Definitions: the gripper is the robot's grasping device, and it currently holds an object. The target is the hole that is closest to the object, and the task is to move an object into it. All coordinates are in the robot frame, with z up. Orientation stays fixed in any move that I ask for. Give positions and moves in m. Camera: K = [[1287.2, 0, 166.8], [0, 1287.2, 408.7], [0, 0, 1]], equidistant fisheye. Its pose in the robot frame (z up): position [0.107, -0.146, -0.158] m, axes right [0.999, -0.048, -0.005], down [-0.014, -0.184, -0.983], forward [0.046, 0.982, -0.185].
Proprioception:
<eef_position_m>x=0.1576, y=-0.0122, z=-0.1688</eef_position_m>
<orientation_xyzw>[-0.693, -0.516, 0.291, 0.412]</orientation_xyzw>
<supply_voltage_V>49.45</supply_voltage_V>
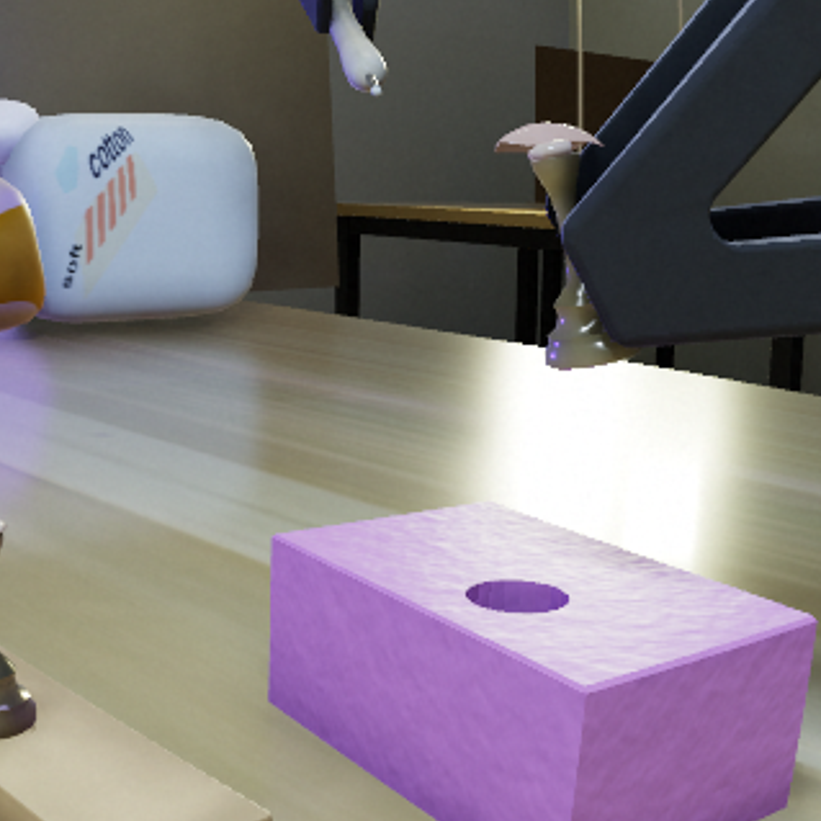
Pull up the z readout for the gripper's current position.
-0.1688 m
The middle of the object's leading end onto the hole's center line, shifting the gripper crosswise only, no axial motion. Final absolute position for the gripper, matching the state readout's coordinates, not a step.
x=0.1490, y=-0.0149, z=-0.1688
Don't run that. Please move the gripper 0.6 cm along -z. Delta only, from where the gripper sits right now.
x=0.0000, y=0.0000, z=-0.0060
